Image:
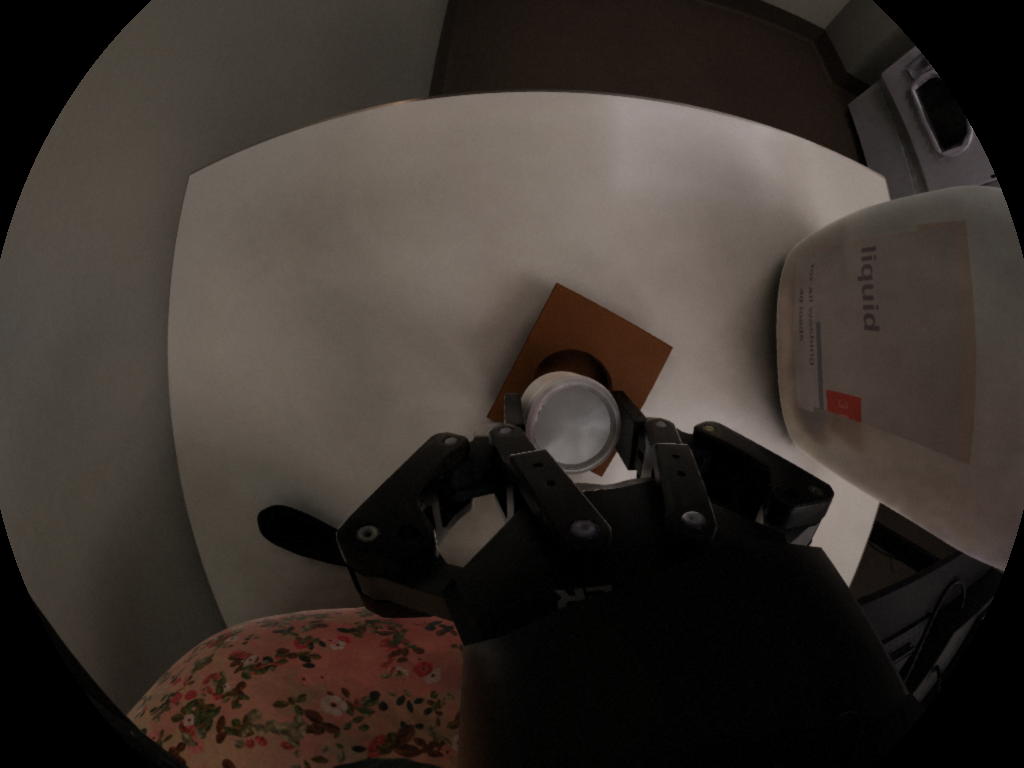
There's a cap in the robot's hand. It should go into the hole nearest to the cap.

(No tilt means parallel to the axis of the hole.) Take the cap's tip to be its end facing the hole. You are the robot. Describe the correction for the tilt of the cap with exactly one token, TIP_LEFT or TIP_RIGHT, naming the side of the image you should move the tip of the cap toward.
TIP_RIGHT
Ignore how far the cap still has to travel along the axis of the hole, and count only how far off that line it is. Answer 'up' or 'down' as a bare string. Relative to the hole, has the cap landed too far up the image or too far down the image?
down
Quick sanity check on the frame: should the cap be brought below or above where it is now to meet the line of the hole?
Above
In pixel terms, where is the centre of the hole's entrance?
(571, 391)
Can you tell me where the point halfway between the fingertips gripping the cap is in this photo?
(563, 410)
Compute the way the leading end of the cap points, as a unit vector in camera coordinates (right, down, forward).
[-0.02, -0.11, 0.99]
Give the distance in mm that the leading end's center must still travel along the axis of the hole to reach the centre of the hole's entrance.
Can't tell exactly when looking along the axis: probably 11 to 32 mm. A look from the side would settle it.
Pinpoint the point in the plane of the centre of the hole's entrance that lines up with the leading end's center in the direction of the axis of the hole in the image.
(559, 408)
